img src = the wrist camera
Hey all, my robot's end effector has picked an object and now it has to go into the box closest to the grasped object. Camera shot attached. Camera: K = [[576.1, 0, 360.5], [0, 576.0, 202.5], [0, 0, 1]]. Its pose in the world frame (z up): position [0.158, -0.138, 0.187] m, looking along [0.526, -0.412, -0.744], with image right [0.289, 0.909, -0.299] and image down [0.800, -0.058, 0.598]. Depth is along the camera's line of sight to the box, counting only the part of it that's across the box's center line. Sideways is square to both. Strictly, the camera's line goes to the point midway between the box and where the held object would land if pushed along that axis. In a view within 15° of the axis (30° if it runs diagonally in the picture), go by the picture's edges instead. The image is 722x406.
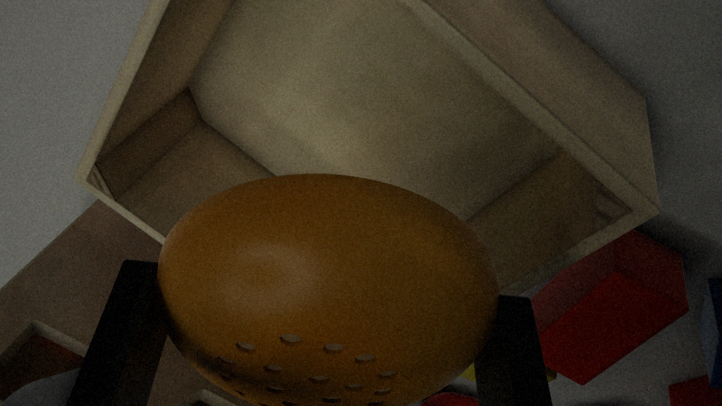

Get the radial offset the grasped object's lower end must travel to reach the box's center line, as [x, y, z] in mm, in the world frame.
[2.7, -23.3, 0.0]
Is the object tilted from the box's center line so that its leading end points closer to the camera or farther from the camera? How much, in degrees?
closer, 0.4 degrees
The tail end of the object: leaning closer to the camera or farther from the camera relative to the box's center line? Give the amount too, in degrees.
farther, 0.4 degrees
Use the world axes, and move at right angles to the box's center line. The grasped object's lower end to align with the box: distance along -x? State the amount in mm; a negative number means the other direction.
-2.7
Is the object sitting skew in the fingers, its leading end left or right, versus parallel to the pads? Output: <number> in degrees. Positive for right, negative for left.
0.4
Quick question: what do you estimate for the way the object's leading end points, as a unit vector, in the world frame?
[-0.19, -0.21, -0.96]
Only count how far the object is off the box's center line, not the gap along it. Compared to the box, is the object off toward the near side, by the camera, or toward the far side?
Toward the near side, 17.3 mm.
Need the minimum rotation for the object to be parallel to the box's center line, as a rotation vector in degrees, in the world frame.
[12, -11, 0]
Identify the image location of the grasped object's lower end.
x=328, y=293
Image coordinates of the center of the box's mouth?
x=312, y=192
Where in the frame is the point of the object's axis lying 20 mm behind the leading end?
x=320, y=377
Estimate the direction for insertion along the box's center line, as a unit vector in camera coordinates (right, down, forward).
[0.30, -0.60, 0.74]
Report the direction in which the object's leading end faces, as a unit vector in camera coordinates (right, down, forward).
[0.04, -0.71, 0.70]
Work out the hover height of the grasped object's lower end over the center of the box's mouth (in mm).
44.3 mm
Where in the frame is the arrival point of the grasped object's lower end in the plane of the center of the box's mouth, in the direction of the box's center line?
x=383, y=179
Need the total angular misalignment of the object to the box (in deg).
16.6 degrees
